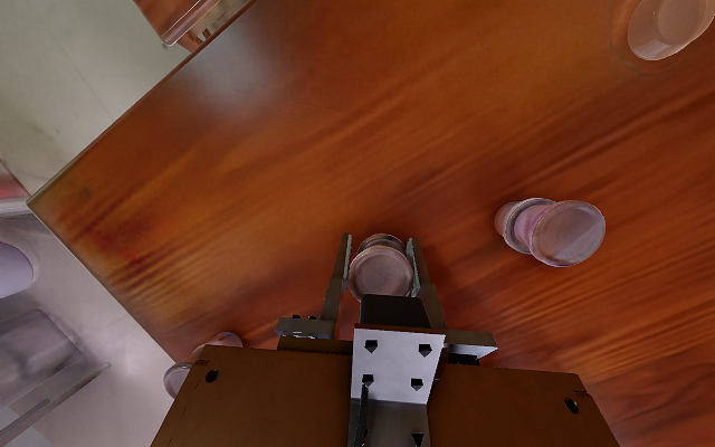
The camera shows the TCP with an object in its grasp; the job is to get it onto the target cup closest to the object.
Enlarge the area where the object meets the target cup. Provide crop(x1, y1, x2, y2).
crop(330, 220, 460, 350)
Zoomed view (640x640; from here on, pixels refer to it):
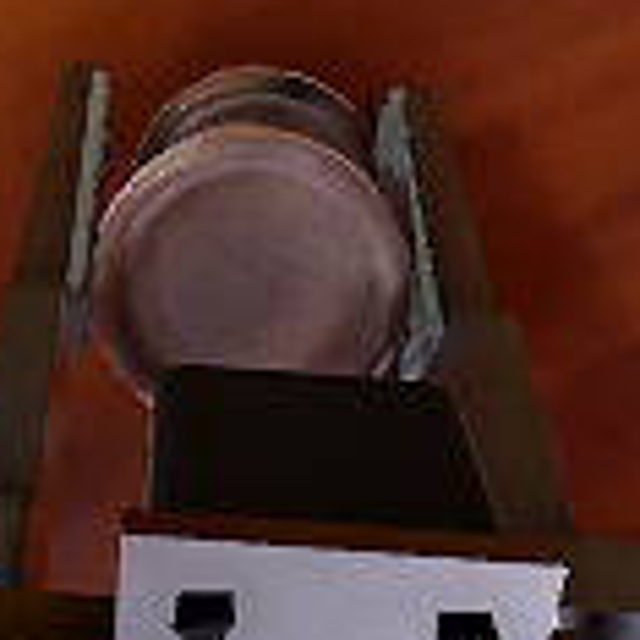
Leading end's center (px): (238, 218)
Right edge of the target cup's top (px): (392, 187)
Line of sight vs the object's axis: 21.9°
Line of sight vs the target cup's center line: 24.1°
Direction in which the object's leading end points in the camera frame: [0.04, -0.18, 0.98]
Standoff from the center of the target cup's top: 5 mm
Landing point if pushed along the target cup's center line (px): (237, 204)

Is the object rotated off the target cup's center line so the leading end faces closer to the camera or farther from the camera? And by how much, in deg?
2.9° farther

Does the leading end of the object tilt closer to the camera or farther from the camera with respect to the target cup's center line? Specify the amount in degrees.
2.9° farther

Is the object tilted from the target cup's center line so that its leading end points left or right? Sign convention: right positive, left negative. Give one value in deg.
-1.3

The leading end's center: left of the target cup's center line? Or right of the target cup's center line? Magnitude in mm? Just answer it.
3 mm left

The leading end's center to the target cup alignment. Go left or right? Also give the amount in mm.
3 mm right
